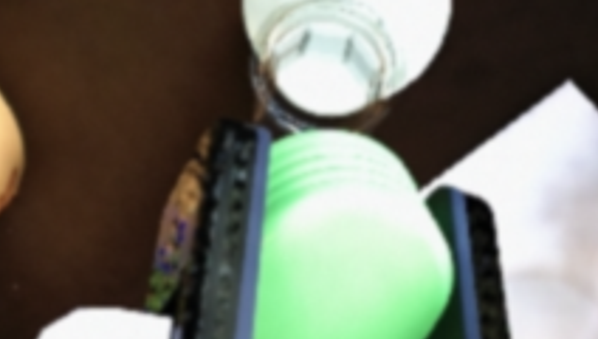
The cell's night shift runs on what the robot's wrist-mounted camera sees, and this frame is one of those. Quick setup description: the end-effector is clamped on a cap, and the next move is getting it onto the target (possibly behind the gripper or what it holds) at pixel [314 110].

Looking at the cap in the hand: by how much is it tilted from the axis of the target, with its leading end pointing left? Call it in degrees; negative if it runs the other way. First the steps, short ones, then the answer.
Leading end at (317, 216)
10 mm back along its center line: (331, 258)
If it were straight, that would be at (309, 257)
The difference has a component of 21.7 px right
At about 8.54 px/mm, that's 21.7 / 8.54 = 2.5 mm
Its back end leans asin(2.5 / 10) = 14° that way, so its leading end points left
Answer: 14
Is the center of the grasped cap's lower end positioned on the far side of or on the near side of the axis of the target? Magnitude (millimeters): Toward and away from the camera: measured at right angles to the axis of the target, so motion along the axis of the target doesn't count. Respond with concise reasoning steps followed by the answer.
Leading end at (317, 216), target at (314, 110)
Gap along the axis ≈ 26.7 mm
Pushed straight on, it lands at (334, 134)
Its miss has a component of 18.7 px to the far side
Scale that way ≈ 5.83 px/mm
Offset = 18.7 / 5.83 = 3.2 mm
Answer: Far side, 3.2 mm
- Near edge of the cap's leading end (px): (340, 126)
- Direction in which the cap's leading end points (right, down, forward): [-0.09, -0.45, 0.89]
